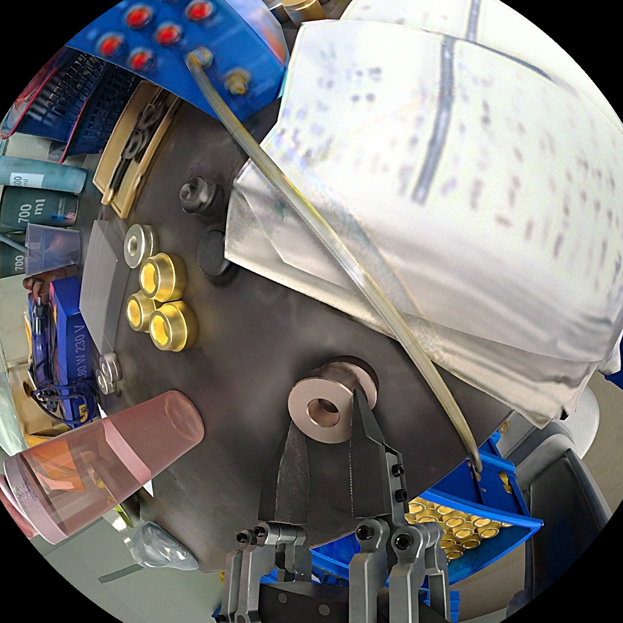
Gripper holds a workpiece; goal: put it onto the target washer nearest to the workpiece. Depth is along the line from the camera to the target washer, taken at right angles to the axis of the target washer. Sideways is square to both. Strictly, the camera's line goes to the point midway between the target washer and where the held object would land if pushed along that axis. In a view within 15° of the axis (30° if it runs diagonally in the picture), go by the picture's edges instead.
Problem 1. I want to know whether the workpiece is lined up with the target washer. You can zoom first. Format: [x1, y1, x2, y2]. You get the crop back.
[280, 320, 400, 440]
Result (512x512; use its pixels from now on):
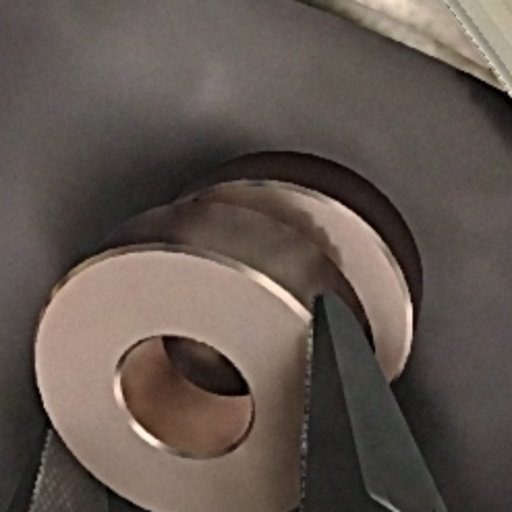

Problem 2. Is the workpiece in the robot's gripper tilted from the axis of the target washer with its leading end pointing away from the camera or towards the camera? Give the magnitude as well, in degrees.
Towards, 3.1°

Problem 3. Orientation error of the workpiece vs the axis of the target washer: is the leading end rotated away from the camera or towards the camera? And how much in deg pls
Towards, 3.1°

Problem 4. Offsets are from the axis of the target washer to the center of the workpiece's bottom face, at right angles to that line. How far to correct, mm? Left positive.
-3.2 mm

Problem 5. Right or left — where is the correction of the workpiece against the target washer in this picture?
Right
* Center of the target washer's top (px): [264, 318]
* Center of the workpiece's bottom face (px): [221, 342]
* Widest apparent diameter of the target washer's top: 293 px
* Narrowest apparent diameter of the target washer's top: 252 px
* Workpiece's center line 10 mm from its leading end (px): [193, 383]
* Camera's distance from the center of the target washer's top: 14.6 cm
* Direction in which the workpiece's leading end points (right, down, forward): [0.40, -0.18, 0.90]
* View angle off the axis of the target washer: 30.6°
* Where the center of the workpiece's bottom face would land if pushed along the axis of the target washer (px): [243, 307]
